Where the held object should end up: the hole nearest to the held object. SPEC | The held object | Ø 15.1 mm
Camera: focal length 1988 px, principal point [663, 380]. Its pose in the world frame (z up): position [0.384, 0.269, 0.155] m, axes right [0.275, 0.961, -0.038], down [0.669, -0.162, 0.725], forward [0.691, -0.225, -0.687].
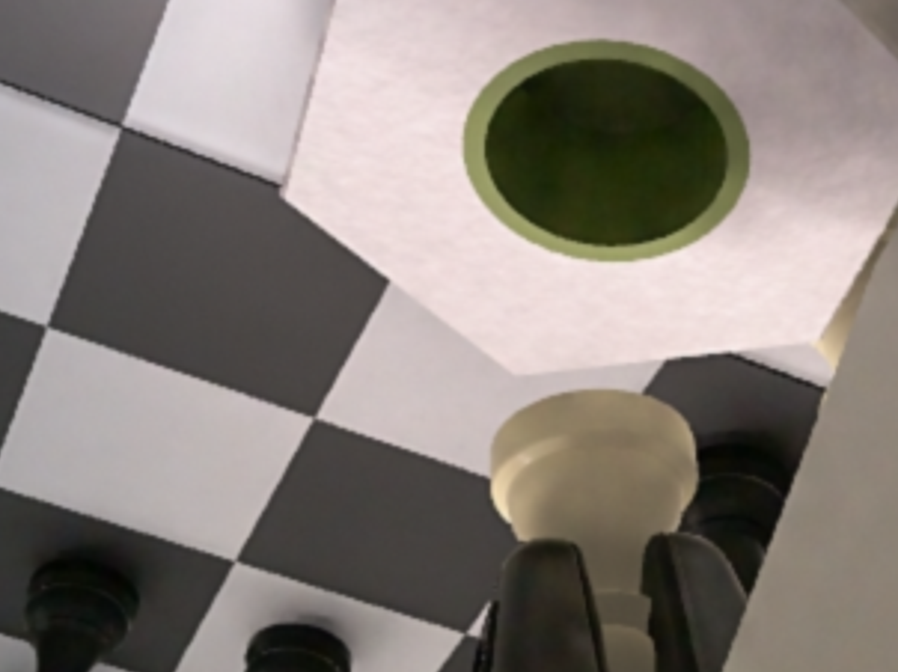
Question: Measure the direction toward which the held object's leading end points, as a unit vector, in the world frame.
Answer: [-0.14, -0.08, -0.99]
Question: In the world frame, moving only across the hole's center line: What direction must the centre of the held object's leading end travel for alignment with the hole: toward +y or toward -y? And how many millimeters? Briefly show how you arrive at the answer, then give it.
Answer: Move to the right ≈ -0.8 mm, along [0.36, 0.93, 0.00]
Move further from the camera ≈ -10.7 mm, along [0.93, -0.36, 0.00]
y: -0.8 × 0.93 + -10.7 × -0.36 = 3.1 mm
Answer: +y, 3.1 mm
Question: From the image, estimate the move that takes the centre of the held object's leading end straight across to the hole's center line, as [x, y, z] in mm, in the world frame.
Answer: [-10.3, 3.0, 0.0]
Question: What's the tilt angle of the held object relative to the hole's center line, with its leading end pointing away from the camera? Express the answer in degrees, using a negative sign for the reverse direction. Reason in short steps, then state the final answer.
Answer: Leading end at [592, 447]
10 mm back along its center line: [600, 563]
If it were straight, that would be at [583, 553]
The difference has a component of 9.3 px further from the camera
At about 8.79 px/mm, that's 9.3 / 8.79 = 1.1 mm
Its tail end leans asin(1.1 / 10) = 6° that way, so its leading end points nearer to the camera
Answer: -6
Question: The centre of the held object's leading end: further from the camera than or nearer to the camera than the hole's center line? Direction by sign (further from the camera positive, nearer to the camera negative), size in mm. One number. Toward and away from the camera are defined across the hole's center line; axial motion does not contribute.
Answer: 10.7
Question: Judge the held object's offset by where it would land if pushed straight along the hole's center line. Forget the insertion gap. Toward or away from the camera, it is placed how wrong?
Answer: Too far away from the camera
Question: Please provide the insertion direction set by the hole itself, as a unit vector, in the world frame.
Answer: [0.00, 0.00, -1.00]
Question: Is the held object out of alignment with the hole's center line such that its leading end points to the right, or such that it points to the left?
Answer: Left
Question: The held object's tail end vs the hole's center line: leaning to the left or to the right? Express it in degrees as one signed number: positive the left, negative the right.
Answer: -7
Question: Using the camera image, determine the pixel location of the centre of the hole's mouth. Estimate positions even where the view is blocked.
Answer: [606, 156]
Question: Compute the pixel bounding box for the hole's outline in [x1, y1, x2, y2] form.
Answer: [484, 59, 727, 246]
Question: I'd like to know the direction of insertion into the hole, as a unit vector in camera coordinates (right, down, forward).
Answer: [0.04, -0.73, 0.69]
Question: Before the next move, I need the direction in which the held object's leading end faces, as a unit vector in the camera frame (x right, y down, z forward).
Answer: [-0.08, -0.80, 0.60]
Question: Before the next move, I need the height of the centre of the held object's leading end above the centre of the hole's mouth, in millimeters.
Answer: 20.4 mm
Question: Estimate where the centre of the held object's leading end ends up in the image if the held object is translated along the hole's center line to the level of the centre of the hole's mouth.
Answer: [607, 259]
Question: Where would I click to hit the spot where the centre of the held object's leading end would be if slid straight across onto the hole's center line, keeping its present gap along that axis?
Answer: [589, 345]
